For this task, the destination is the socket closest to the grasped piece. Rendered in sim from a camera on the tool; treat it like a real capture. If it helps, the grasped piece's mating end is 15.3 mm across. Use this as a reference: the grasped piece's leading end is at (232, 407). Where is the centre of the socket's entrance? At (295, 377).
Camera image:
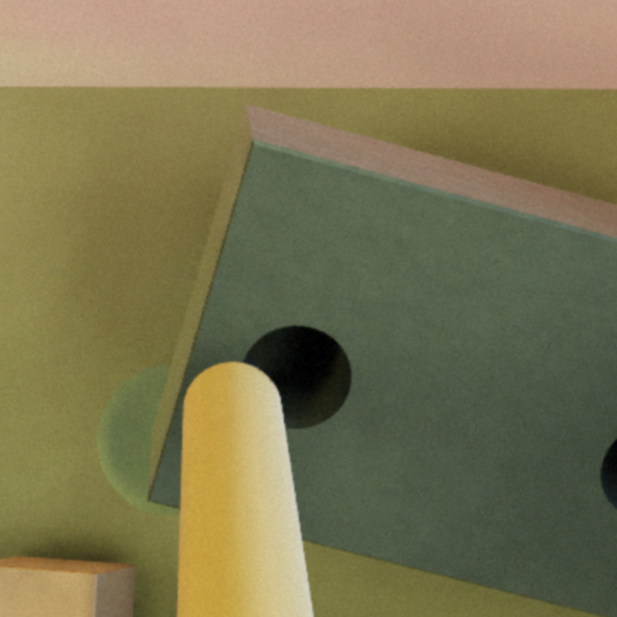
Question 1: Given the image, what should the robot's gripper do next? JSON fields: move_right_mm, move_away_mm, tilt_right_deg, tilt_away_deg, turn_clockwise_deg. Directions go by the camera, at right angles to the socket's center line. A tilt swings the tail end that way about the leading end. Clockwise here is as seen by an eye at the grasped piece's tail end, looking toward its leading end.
{"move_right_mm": 10.6, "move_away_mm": 3.4, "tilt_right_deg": -1, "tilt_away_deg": 1, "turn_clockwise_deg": 0}
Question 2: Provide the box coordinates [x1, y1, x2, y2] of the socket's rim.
[240, 325, 351, 428]
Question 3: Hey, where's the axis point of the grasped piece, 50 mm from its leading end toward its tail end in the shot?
(245, 555)
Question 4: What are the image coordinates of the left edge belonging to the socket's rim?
(240, 384)
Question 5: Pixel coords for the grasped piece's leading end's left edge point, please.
(183, 413)
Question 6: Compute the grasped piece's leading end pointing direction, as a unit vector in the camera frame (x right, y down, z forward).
[0.00, -0.26, 0.97]
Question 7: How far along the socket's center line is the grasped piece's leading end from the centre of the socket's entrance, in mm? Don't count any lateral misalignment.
18.2 mm
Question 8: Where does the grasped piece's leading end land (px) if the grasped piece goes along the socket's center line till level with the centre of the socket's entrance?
(229, 365)
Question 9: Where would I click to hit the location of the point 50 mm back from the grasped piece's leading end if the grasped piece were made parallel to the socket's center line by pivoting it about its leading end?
(241, 562)
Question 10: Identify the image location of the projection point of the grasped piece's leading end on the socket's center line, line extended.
(303, 420)
